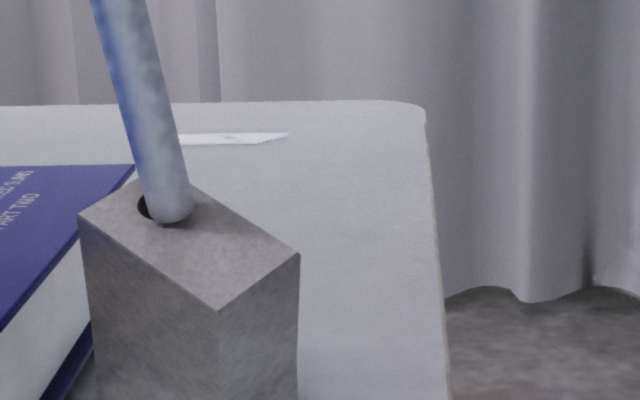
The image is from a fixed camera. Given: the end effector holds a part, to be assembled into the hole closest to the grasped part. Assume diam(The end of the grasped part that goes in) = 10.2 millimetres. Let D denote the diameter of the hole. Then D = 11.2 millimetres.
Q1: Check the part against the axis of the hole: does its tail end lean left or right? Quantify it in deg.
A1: Left, 8°
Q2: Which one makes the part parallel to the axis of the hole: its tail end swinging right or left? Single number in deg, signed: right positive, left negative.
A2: 8
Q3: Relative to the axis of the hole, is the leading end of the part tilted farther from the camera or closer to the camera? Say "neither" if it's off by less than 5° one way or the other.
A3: neither
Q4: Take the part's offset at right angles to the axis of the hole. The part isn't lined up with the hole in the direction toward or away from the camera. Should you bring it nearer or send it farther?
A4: Farther
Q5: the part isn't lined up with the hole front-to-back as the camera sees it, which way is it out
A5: forward, toward the camera
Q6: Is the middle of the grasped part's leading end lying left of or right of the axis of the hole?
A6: Right
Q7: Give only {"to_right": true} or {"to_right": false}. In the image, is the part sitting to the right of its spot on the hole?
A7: {"to_right": true}
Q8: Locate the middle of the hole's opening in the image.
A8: (162, 204)
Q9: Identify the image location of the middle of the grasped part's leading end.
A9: (171, 209)
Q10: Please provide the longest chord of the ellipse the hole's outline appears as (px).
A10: 50 px
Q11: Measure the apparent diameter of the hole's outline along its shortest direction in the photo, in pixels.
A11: 32 px
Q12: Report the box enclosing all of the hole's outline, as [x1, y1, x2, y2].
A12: [137, 188, 187, 220]
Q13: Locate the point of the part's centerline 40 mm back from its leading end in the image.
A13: (132, 60)
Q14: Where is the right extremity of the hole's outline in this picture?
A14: (187, 202)
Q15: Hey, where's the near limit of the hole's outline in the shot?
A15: (163, 220)
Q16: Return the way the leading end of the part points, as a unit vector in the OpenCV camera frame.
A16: [0.11, 0.74, 0.66]
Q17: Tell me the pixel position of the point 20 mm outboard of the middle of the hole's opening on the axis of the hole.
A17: (157, 132)
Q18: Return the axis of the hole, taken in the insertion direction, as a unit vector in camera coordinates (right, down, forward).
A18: [-0.04, 0.77, 0.64]
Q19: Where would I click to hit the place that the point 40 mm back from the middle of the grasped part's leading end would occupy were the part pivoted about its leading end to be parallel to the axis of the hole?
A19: (162, 56)
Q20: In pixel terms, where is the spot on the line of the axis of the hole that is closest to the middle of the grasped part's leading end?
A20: (162, 200)
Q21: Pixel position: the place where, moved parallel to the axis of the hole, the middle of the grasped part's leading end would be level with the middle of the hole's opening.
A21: (172, 213)
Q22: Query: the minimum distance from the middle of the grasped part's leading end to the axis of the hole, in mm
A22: 3.8 mm
